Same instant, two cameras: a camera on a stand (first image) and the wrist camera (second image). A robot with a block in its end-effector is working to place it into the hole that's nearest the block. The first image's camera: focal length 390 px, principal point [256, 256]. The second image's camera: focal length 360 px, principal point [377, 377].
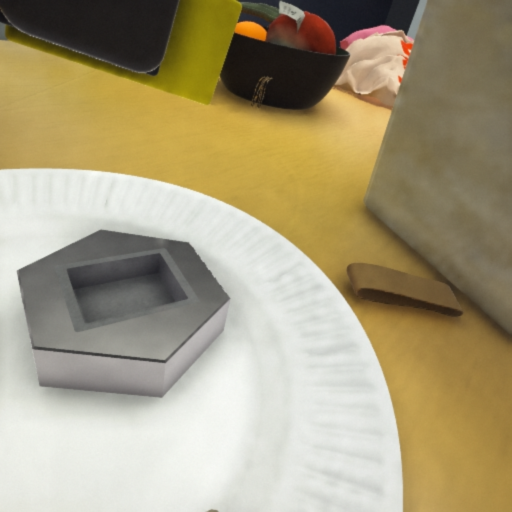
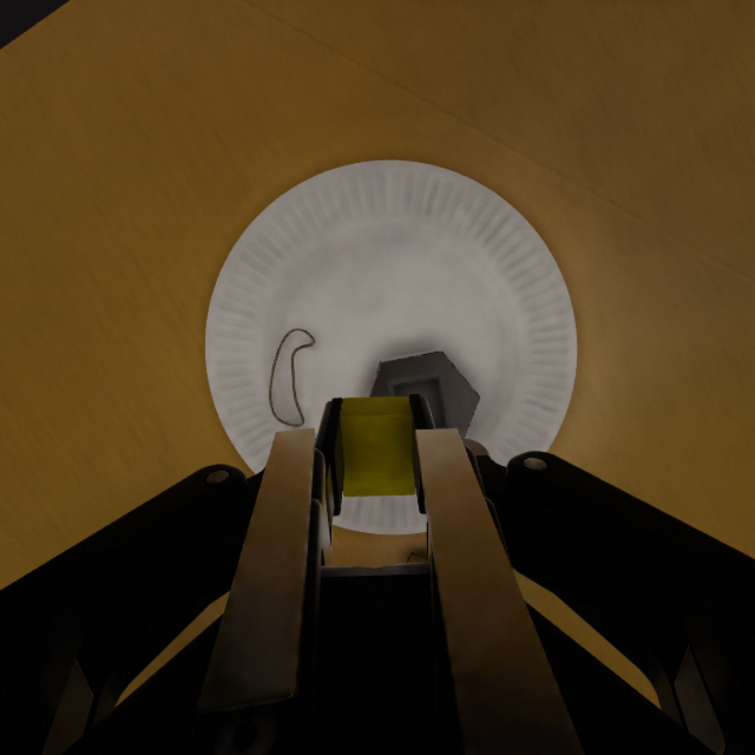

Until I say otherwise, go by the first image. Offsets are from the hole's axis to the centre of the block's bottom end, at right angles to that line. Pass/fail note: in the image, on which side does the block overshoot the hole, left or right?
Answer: Left
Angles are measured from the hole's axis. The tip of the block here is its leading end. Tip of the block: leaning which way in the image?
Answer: Left
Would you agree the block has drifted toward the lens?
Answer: Yes
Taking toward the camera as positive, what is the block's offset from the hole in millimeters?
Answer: 27.5 mm
